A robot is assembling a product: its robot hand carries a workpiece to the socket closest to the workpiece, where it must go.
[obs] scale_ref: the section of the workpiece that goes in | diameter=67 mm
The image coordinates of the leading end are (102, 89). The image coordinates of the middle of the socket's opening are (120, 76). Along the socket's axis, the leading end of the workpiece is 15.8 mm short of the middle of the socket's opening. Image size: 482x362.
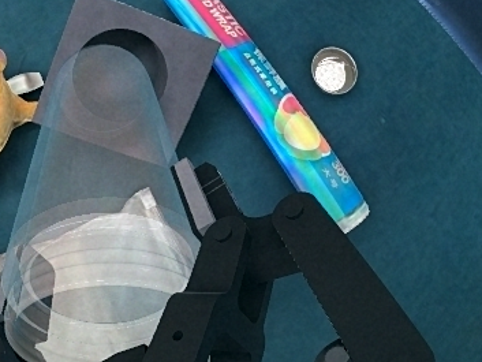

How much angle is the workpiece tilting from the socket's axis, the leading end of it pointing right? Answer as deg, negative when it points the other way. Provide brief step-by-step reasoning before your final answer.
Leading end at (102, 89)
50 mm back along its center line: (103, 122)
If it were straight, that would be at (104, 112)
The difference has a component of 0.6 px left
At about 1.75 px/mm, that's 0.6 / 1.75 = 0.3 mm
Its tail end leans asin(0.3 / 50) = 0° that way
Final answer: 0

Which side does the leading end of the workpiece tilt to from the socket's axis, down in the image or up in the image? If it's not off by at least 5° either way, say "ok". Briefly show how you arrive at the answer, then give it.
Leading end at (102, 89)
50 mm back along its center line: (103, 122)
If it were straight, that would be at (104, 112)
The difference has a component of 10.7 px down in the image
At about 1.65 px/mm, that's 10.7 / 1.65 = 6.5 mm
Its tail end leans asin(6.5 / 50) = 7° that way, so its leading end points up in the image
Final answer: Up

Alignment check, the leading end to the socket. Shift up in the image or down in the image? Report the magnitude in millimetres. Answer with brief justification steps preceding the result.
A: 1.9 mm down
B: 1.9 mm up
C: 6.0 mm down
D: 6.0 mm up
Leading end at (102, 89), socket at (120, 76)
Gap along the axis ≈ 15.8 mm
Pushed straight in, it lands at (102, 84)
Its miss has a component of 8.0 px down in the image
Scale that way ≈ 1.33 px/mm
Offset = 8.0 / 1.33 = 6.0 mm
Final answer: D

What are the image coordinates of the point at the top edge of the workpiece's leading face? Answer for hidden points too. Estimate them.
(102, 43)

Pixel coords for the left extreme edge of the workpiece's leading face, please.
(55, 89)
